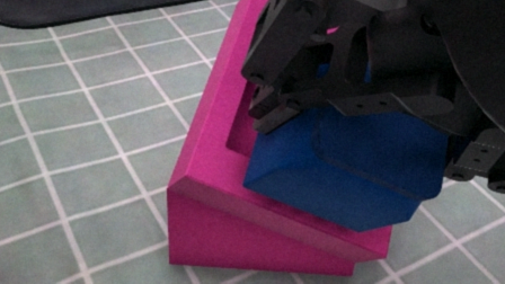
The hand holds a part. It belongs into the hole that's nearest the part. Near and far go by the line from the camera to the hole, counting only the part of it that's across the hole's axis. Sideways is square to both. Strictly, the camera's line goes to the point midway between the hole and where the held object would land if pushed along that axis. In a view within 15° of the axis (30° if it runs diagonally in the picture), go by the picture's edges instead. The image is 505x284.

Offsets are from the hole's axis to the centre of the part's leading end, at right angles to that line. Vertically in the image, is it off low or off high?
Low
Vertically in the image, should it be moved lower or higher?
Higher
